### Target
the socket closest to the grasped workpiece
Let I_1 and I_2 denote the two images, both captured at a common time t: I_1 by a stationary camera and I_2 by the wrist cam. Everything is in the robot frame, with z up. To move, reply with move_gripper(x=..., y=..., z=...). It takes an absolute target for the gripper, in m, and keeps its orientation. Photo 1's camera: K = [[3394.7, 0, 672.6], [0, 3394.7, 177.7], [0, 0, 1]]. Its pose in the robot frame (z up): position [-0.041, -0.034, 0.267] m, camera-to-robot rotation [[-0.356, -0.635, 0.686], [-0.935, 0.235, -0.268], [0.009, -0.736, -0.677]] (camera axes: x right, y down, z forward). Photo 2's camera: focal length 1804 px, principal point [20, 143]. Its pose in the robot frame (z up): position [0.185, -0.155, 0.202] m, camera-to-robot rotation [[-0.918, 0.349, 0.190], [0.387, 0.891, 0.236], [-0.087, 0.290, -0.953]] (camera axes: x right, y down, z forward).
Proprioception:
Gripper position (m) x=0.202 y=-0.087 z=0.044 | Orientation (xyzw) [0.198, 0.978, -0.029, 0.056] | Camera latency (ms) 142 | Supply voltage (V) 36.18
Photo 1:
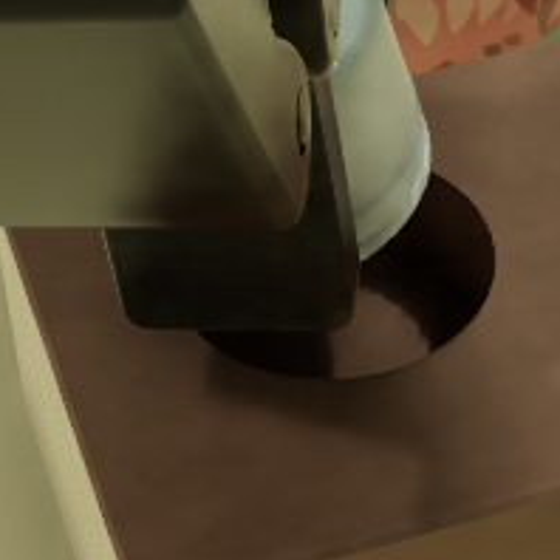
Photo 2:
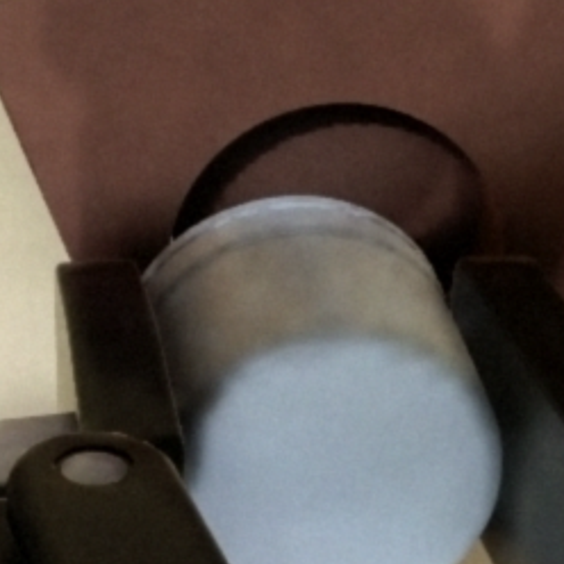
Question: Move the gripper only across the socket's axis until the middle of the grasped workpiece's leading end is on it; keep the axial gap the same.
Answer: move_gripper(x=0.195, y=-0.090, z=0.044)
